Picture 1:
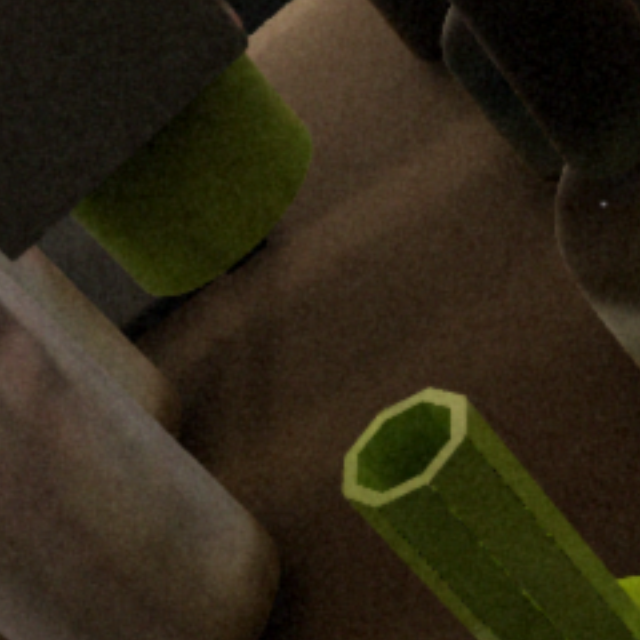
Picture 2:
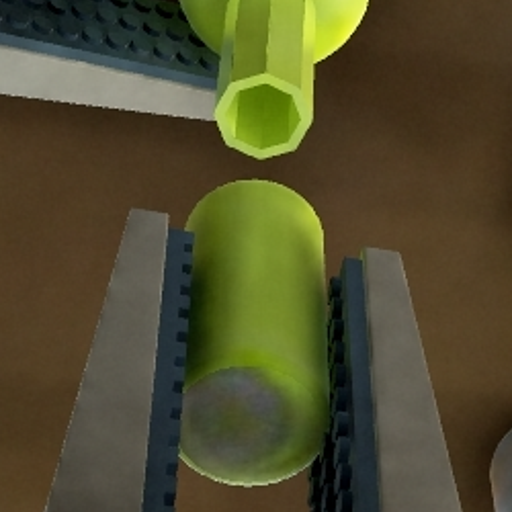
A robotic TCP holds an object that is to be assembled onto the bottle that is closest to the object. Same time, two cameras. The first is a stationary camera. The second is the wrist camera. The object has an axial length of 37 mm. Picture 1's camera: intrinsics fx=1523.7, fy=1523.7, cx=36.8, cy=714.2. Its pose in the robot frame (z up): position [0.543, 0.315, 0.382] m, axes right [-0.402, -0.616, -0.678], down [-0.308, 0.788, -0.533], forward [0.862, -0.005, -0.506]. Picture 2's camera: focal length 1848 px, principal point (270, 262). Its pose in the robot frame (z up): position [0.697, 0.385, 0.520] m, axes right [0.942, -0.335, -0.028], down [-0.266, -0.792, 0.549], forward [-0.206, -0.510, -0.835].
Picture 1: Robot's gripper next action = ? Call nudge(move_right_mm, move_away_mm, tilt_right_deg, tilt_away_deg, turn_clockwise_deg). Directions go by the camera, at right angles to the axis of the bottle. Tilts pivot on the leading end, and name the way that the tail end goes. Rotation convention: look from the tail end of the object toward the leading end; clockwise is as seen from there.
nudge(-1.8, 0.3, 0, -1, 0)
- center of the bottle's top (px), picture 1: (401, 446)
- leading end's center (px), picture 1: (228, 216)
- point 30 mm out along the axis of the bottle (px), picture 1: (182, 200)
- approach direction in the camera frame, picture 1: [0.68, 0.53, 0.51]
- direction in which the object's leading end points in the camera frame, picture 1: [0.69, 0.54, 0.49]
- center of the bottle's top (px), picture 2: (262, 116)
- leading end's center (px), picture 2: (253, 236)
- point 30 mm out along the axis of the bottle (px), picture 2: (255, 239)
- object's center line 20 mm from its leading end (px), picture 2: (250, 332)
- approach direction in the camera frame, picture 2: [0.03, -0.55, 0.84]
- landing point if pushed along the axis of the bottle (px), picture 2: (260, 128)
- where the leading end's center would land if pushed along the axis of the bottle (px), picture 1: (419, 433)

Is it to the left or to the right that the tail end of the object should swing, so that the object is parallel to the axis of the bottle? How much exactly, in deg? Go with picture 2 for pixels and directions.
1 deg left
